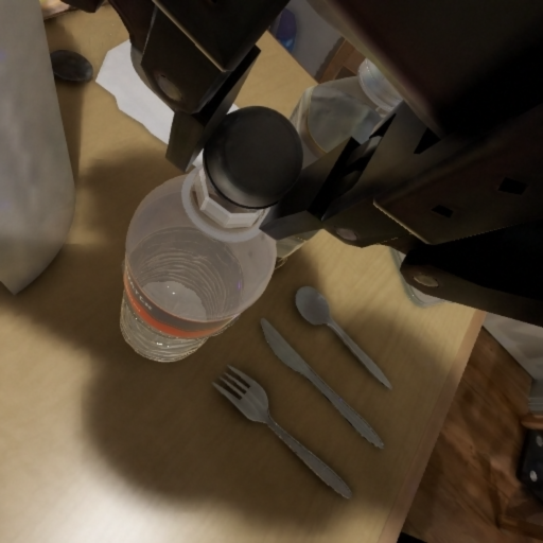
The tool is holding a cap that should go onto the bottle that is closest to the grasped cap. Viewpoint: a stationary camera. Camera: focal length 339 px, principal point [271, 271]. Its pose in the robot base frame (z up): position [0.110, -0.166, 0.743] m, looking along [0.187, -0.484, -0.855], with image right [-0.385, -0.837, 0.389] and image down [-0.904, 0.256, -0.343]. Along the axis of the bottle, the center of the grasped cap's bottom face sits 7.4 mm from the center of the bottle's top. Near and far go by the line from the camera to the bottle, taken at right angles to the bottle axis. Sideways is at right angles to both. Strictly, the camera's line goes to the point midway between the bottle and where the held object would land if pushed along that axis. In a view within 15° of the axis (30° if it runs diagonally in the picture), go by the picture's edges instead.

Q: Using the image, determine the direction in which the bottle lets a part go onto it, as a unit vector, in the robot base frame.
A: [0.00, 0.00, -1.00]
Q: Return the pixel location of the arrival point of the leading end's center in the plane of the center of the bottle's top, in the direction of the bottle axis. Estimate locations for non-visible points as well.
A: [243, 176]
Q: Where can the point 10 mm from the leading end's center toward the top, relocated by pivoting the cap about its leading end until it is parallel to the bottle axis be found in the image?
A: [263, 140]
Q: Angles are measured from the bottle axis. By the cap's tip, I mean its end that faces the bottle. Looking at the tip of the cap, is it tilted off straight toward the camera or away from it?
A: Away
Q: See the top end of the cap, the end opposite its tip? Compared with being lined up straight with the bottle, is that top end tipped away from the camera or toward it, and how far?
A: Toward the camera, 23 degrees.
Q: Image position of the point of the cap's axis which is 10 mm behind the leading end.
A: [260, 153]
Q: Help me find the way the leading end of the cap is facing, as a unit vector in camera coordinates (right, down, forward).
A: [-0.33, -0.06, 0.94]
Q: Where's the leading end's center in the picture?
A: [251, 162]
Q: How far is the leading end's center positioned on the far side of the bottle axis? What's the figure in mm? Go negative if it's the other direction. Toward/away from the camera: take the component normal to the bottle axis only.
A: 4.6
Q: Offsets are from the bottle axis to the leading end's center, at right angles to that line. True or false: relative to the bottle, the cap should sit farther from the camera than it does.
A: False
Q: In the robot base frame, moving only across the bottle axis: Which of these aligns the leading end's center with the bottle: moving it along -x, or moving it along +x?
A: -x
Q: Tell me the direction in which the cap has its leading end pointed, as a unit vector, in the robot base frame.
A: [0.36, -0.20, -0.91]
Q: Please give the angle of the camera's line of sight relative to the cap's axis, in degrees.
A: 21
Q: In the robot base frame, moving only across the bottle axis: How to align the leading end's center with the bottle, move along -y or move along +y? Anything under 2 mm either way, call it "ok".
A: +y
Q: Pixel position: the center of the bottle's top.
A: [236, 184]
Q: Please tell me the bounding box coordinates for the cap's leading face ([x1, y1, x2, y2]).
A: [202, 112, 295, 210]
